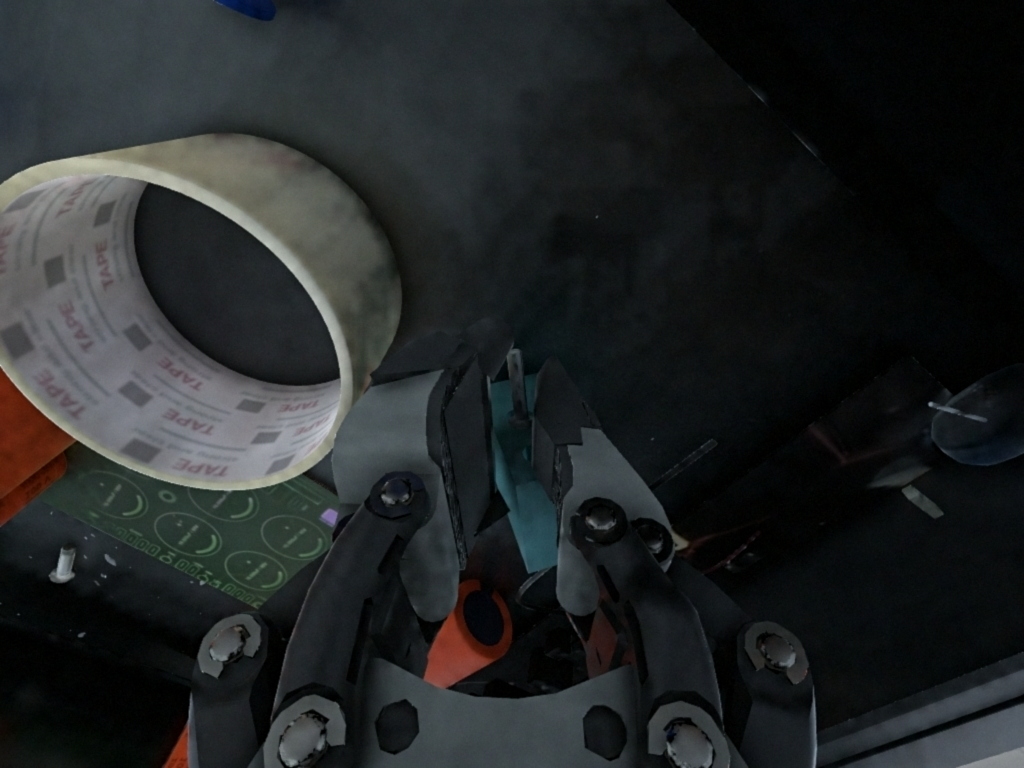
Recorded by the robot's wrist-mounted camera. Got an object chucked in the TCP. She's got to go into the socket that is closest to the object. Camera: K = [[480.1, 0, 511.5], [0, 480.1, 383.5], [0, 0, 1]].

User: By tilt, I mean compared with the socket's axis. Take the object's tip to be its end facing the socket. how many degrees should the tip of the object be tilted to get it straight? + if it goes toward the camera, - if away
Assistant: -17°
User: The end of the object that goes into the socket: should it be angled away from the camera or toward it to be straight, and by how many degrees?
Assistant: Away from the camera, 17°
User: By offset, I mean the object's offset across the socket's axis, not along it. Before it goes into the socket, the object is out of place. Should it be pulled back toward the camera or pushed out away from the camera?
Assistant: Pulled back
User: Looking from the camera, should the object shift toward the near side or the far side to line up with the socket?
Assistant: Near side
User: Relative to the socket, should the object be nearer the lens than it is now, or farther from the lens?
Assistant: Nearer
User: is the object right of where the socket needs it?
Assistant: no
